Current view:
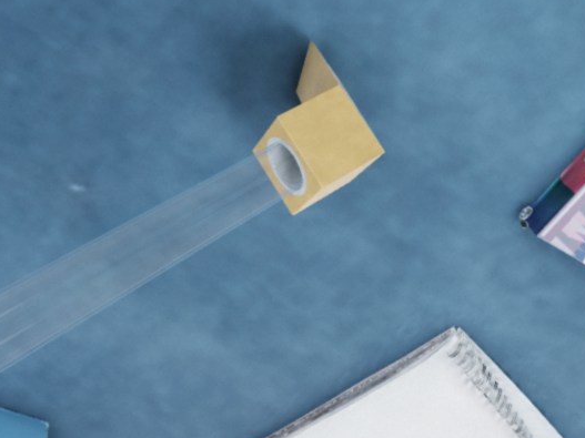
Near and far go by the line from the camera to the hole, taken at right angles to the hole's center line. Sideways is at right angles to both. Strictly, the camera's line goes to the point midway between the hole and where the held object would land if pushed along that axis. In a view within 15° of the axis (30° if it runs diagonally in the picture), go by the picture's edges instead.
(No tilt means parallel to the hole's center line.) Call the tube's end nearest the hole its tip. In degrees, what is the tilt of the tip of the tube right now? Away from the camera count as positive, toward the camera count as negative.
+14°
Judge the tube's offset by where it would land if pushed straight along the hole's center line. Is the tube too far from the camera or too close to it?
Too close to the camera, by 11.1 mm.
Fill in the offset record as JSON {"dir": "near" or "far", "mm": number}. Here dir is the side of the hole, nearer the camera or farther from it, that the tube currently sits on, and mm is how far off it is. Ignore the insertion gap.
{"dir": "near", "mm": 11.1}
